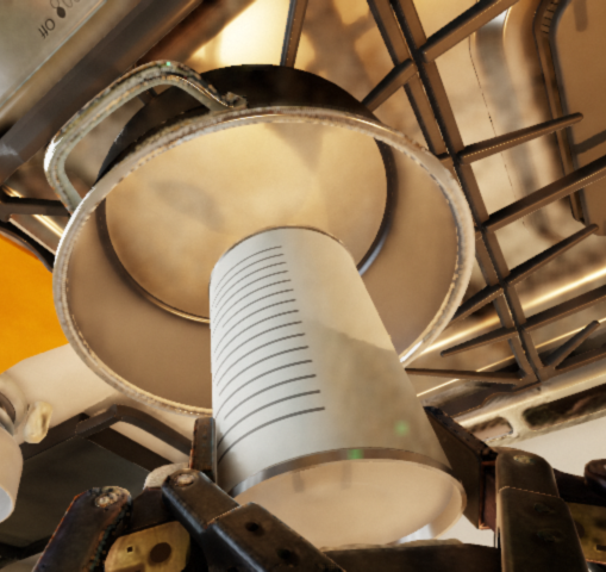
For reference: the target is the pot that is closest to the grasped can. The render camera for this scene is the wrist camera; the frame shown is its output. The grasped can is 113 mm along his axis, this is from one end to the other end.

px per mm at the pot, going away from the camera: 1.3
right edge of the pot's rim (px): [463, 271]
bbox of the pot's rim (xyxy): [64, 123, 465, 418]

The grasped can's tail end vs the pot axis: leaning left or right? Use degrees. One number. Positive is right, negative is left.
-1
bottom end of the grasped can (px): [282, 287]
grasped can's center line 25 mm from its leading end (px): [290, 322]
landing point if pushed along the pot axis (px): [280, 281]
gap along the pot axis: 4.9 mm

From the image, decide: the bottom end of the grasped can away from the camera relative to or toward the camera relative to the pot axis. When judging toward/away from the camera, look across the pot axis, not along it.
toward

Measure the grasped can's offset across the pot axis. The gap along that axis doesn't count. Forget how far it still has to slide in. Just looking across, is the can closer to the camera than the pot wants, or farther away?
closer
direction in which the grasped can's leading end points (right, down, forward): [-0.04, -0.62, 0.78]
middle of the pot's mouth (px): [265, 314]
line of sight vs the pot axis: 47 deg

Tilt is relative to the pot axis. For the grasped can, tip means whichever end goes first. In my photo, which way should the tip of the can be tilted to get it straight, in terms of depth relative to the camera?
Toward the camera

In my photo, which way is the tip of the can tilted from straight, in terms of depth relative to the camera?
Away from the camera
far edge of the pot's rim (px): [289, 414]
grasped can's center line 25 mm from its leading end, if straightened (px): [291, 324]
